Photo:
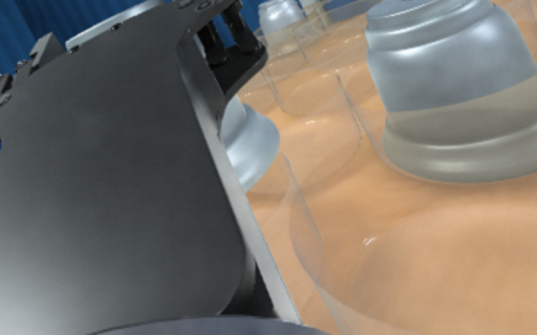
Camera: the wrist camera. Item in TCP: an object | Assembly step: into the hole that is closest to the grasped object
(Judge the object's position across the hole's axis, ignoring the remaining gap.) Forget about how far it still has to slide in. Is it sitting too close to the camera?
Yes
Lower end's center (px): x=191, y=170
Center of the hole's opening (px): x=195, y=198
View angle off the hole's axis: 64.3°
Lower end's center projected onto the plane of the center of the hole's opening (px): x=207, y=200
